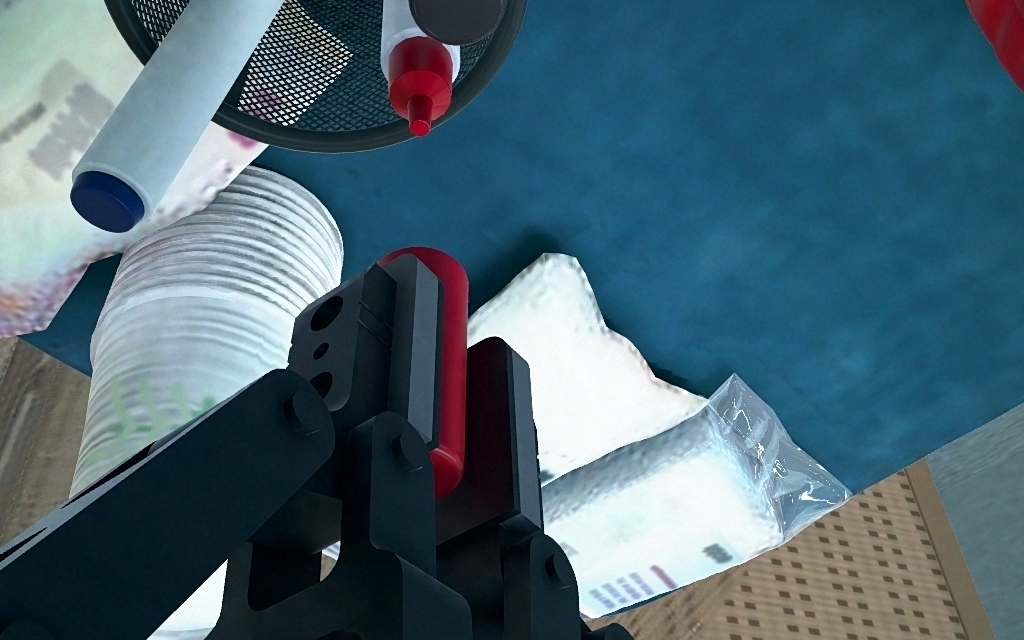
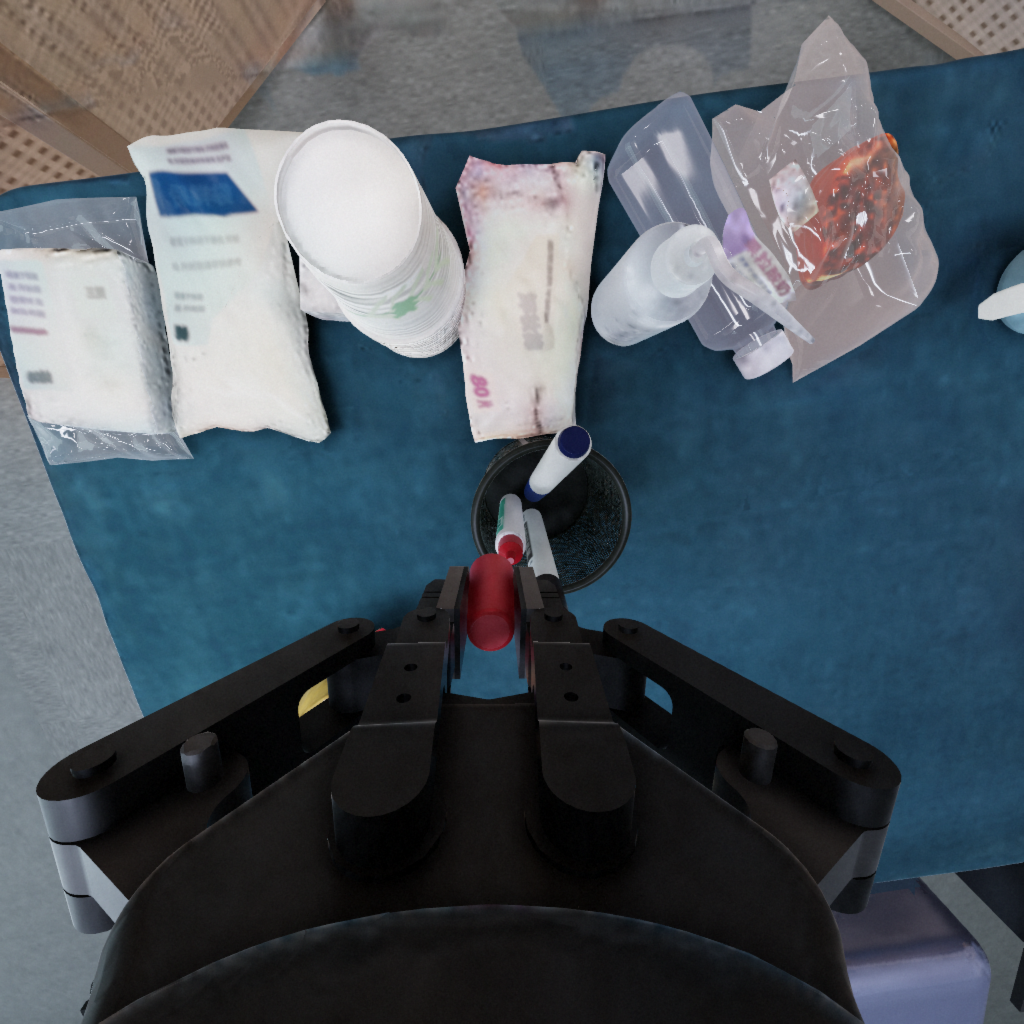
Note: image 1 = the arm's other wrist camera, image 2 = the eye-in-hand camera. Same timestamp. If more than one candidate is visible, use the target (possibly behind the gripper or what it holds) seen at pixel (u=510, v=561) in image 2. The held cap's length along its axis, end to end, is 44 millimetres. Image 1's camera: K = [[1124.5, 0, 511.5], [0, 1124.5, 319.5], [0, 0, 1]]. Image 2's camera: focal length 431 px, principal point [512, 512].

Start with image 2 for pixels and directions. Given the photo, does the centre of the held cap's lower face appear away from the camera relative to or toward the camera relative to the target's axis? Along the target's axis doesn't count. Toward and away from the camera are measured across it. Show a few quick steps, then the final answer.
Image 2: leading end at [491, 574], target at [510, 561]
Image 1: leading end at [418, 284], target at [419, 128]
Let g be the gap along the axis, d the offset away from image 2's camera, and s the offset to the right in image 2
s ≈ -8.4 mm
In image 2 it looks 4.3 mm out along the axis: 0.34 g + 0.94 d + 0.06 s = 4.3
In image 1 it looks 27.2 mm out along the axis: 0.55 g - 0.6 d - 0.59 s = 27.2
Solving: g = 33.0 mm, d = -6.8 mm
=> Toward
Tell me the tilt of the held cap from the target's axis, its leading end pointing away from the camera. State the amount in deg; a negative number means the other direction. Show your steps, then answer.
If it were straight, the held cap would be seen about 22° from end-on
It's seen about 23° from end-on
Its back end leans 23 - 22 = 1° away from the camera, so its leading end points toward the camera
=> -1
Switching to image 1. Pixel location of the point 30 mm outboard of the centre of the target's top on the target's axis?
[415, 225]
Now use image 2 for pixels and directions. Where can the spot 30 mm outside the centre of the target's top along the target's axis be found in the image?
[513, 586]
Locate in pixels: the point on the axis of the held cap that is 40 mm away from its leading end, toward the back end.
[490, 625]
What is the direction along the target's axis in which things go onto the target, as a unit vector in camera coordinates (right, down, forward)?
[-0.04, -0.23, 0.97]
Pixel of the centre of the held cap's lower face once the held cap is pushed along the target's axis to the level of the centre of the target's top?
[492, 547]
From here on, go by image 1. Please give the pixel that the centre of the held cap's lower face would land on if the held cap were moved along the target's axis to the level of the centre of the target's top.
[423, 175]
